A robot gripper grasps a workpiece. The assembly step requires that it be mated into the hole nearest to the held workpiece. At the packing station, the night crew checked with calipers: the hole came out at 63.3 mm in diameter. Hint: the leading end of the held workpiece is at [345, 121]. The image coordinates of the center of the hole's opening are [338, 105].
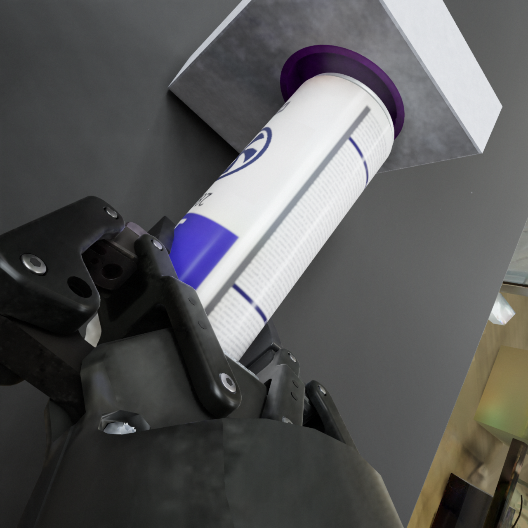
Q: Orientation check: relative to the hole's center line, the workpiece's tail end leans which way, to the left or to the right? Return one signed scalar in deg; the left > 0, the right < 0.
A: 8
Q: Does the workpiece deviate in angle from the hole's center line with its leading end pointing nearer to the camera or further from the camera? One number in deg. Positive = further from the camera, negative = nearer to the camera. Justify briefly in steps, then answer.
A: If it were straight, the workpiece would be seen about 52° from end-on
It's seen about 51° from end-on
Its tail end leans 52 - 51 = 1° nearer to the camera, so its leading end points further from the camera
=> 1
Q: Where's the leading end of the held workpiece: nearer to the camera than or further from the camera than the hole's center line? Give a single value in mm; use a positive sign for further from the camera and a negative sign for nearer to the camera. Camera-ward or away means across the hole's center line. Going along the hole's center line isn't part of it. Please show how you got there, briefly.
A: Leading end at [345, 121], hole at [338, 105]
Gap along the axis ≈ 5.0 mm
Pushed straight in, it lands at [349, 114]
Its miss has a component of 3.0 px further from the camera
Scale that way ≈ 1.27 px/mm
Offset = 3.0 / 1.27 = 2.4 mm
=> 2.4
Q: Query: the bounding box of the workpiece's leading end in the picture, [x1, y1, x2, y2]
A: [300, 72, 394, 162]
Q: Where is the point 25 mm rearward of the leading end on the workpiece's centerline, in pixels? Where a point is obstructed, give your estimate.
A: [319, 152]
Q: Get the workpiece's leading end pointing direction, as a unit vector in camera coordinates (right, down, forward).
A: [0.59, -0.76, 0.28]
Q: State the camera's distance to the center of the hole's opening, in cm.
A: 22.8 cm
